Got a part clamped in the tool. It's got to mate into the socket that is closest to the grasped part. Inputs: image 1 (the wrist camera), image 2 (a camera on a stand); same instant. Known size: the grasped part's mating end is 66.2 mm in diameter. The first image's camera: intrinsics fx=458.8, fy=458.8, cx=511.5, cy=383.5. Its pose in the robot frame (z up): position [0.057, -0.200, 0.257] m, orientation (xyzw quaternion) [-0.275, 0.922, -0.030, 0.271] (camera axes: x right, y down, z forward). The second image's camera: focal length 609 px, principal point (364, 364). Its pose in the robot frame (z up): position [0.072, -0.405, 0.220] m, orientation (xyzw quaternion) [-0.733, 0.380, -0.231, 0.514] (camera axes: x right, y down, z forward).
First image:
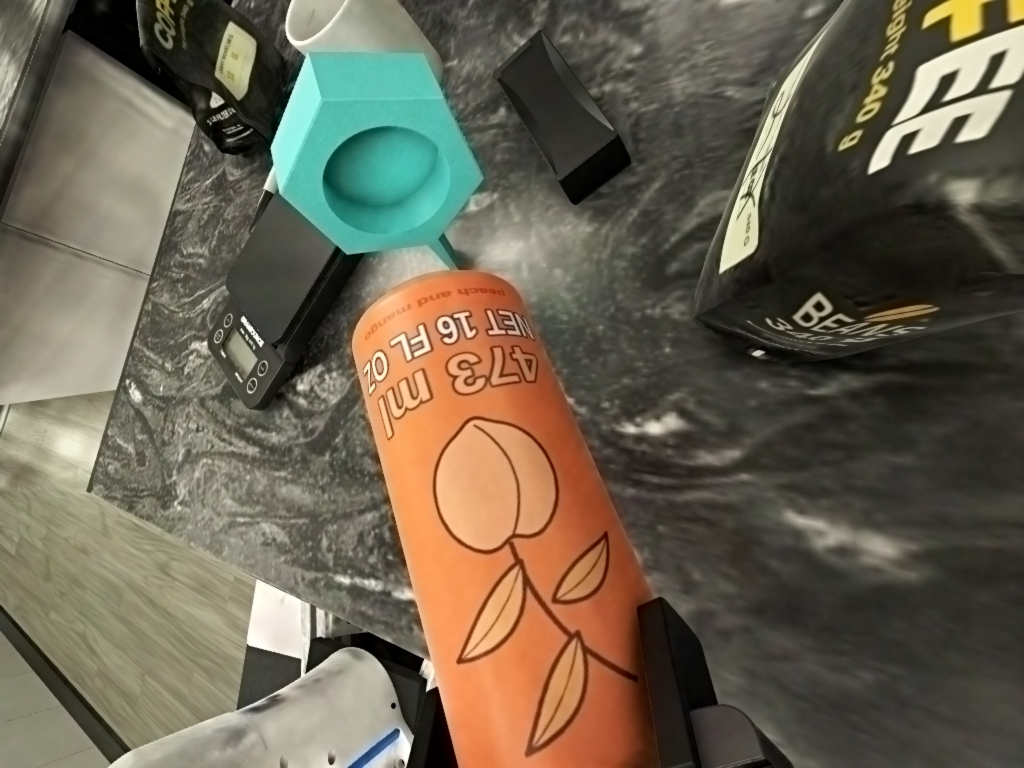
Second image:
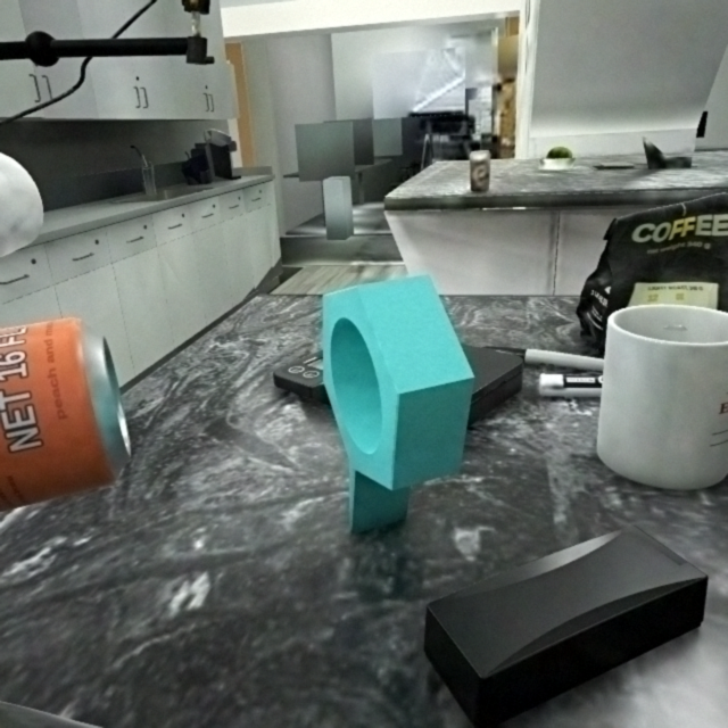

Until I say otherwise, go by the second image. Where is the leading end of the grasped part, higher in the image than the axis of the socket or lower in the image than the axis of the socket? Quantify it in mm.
Higher, 16 mm
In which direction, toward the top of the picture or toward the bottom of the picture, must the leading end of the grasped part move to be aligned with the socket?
Down
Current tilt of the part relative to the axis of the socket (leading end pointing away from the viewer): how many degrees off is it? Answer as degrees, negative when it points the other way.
-1
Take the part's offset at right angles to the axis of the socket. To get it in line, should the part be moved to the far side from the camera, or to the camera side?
To the far side from the camera, 22 mm.
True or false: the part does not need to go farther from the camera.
False
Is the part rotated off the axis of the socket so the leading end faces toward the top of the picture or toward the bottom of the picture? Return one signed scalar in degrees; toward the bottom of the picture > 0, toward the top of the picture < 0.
-1
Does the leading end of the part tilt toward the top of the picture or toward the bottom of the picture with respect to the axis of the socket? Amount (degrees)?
Up, 1 degree
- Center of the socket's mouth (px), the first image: (389, 186)
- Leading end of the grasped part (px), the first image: (434, 312)
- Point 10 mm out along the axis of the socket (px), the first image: (394, 199)
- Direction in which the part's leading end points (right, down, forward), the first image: [-0.34, -0.86, 0.37]
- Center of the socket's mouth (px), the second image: (353, 386)
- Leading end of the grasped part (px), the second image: (117, 396)
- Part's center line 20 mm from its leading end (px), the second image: (62, 407)
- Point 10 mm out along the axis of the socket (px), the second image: (334, 390)
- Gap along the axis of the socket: 104 mm
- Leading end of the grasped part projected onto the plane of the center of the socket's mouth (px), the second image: (361, 349)
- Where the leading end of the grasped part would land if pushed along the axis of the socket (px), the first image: (375, 140)
